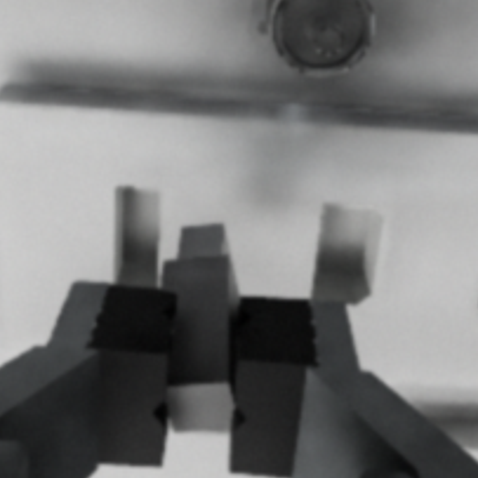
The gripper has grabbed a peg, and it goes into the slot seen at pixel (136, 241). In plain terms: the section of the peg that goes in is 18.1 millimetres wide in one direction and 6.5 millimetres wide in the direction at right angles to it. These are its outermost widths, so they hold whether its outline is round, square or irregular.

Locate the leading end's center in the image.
[212, 268]
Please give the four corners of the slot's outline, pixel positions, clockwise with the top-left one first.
[115, 186], [161, 189], [157, 292], [113, 289]
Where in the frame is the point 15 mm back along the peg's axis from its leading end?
[206, 343]
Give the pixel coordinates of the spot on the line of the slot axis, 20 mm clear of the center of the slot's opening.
[120, 304]
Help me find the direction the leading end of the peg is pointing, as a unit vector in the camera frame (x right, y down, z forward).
[0.05, -0.59, 0.81]
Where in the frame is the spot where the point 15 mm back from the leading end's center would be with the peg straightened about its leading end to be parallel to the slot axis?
[209, 324]
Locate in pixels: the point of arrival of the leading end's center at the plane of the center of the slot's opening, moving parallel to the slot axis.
[215, 224]
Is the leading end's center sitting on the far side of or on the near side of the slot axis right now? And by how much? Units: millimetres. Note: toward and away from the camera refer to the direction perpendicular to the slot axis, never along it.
6 mm to the near side
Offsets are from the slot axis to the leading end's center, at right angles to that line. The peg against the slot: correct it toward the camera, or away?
away
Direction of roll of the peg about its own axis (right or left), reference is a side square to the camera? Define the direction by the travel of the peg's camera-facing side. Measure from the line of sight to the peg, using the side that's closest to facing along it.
left
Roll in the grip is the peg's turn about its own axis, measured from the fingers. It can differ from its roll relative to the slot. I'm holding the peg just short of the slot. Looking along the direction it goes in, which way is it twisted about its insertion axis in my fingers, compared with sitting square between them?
Counterclockwise
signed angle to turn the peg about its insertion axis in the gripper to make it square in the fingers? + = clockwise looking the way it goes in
+13°
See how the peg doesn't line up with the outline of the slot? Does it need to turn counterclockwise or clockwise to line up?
clockwise
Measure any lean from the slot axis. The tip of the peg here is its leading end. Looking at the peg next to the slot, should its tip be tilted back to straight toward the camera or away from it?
Its tip should be tilted back away from the camera.
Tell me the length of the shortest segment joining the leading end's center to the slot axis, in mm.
14
